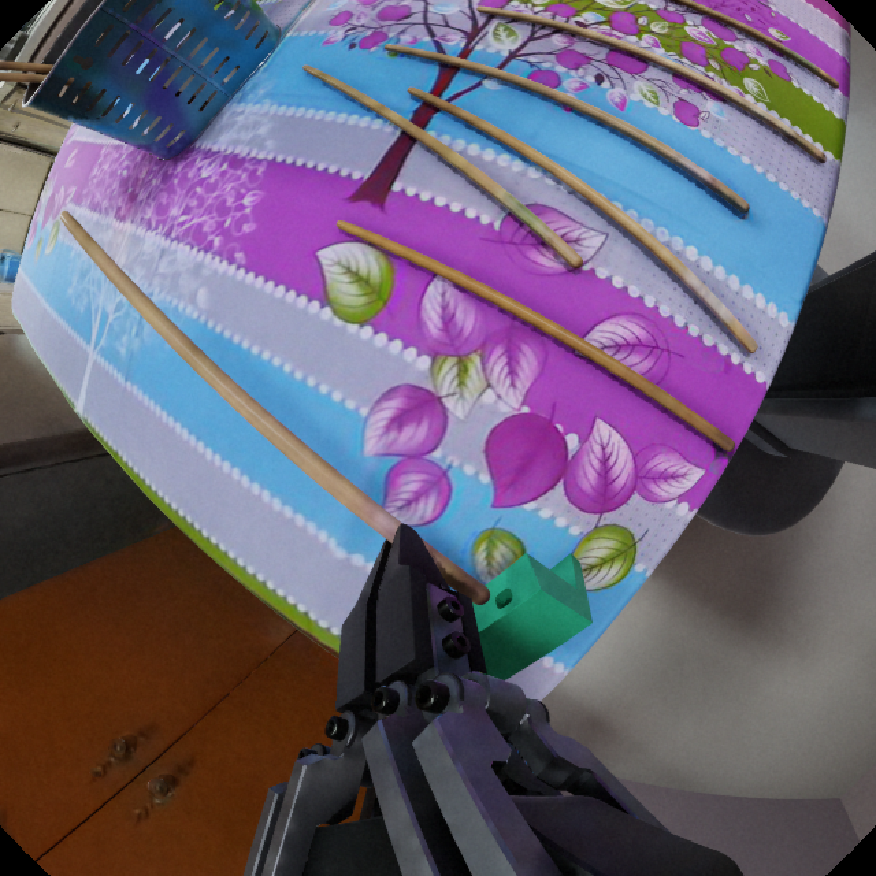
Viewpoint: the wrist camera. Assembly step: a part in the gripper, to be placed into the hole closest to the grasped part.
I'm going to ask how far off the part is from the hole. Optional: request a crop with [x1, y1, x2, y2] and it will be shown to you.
[390, 530, 530, 670]
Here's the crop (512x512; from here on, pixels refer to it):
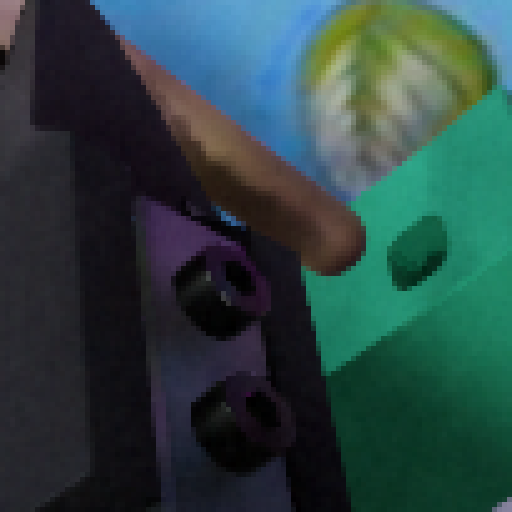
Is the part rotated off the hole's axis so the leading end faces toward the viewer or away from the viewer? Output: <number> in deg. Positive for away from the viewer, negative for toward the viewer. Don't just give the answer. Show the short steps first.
If it were straight, the part would be seen about 51° from end-on
It's seen about 63° from end-on
Its back end leans 63 - 51 = 12° away from the viewer, so its leading end points toward the viewer
Final answer: -12
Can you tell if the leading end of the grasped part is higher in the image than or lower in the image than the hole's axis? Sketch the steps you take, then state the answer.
Leading end at (354, 256), hole at (417, 252)
Gap along the axis ≈ 8.3 mm
Pushed straight in, it lands at (411, 289)
Its miss has a component of 35.0 px toward the bottom of the picture
Scale that way ≈ 10.15 px/mm
Offset = 35.0 / 10.15 = 3.4 mm
Final answer: Lower
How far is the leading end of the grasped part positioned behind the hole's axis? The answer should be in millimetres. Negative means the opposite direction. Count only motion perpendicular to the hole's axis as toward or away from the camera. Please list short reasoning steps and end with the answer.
Leading end at (354, 256), hole at (417, 252)
Gap along the axis ≈ 8.3 mm
Pushed straight in, it lands at (411, 289)
Its miss has a component of 14.3 px toward the viewer
Scale that way ≈ 6.57 px/mm
Offset = 14.3 / 6.57 = 2.2 mm
Final answer: -2.2
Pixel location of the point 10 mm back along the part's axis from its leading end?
(276, 200)
